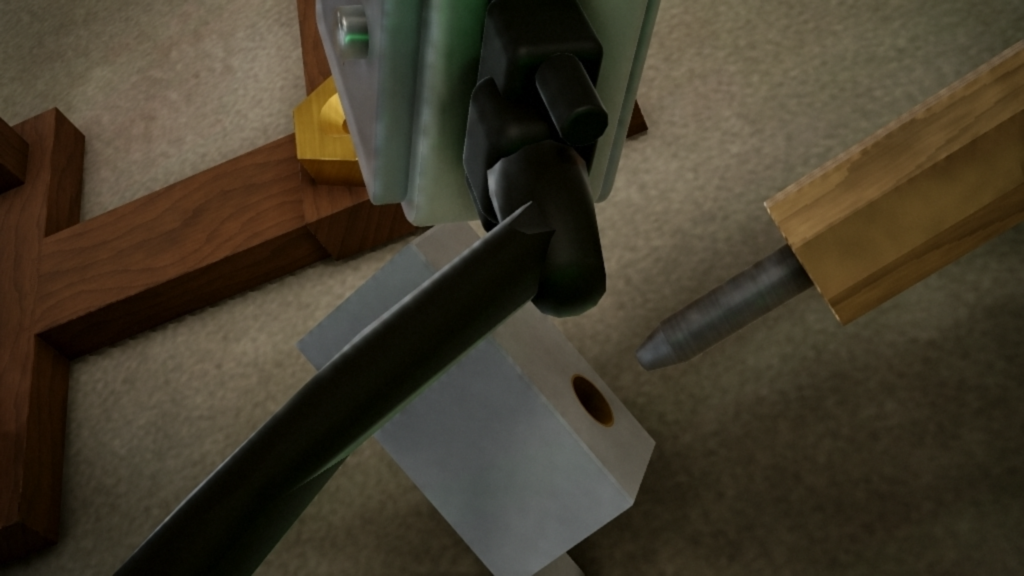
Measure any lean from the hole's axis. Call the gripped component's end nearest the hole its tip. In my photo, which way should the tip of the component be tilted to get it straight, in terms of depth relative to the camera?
Away from the camera

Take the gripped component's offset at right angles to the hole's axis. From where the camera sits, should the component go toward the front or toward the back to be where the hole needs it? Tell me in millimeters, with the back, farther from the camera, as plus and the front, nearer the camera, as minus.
+5.7 mm

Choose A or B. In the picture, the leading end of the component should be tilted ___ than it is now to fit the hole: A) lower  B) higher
A
